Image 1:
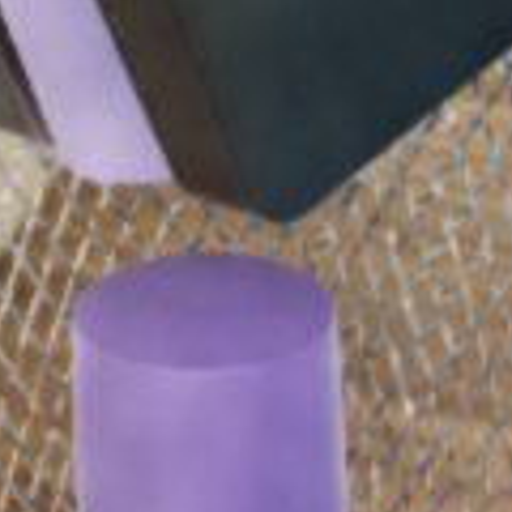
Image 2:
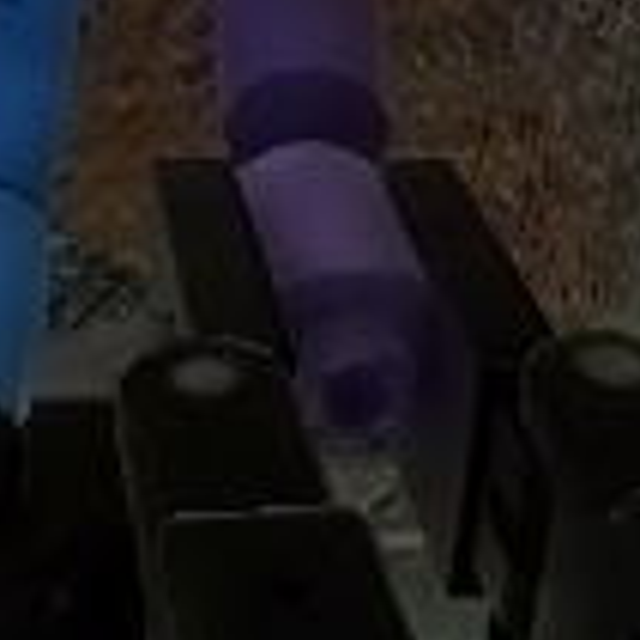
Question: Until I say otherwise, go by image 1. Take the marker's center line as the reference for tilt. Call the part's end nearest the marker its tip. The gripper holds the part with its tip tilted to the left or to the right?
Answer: The tip is tilted to the right.
